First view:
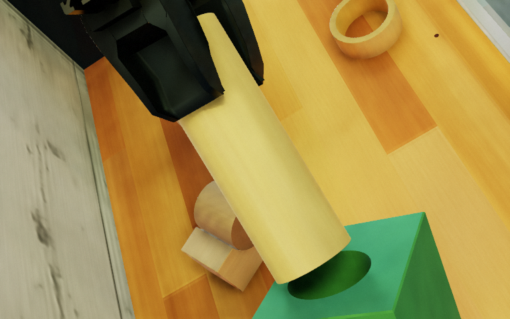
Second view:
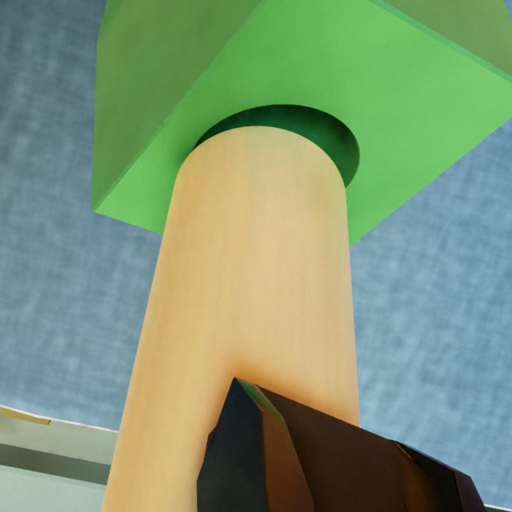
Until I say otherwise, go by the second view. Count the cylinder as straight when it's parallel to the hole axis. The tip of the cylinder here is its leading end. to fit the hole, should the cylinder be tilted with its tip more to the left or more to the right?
left
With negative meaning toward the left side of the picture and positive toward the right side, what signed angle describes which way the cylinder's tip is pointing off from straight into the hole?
+6°
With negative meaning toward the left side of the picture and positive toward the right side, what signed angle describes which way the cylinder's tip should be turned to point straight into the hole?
-6°
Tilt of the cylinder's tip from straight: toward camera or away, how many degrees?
Away, 17°
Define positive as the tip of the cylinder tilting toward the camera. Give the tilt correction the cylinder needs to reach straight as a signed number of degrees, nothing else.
17
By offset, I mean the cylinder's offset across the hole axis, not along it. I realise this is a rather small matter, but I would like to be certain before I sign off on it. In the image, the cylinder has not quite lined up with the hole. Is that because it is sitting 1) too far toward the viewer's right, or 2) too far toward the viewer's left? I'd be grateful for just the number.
2
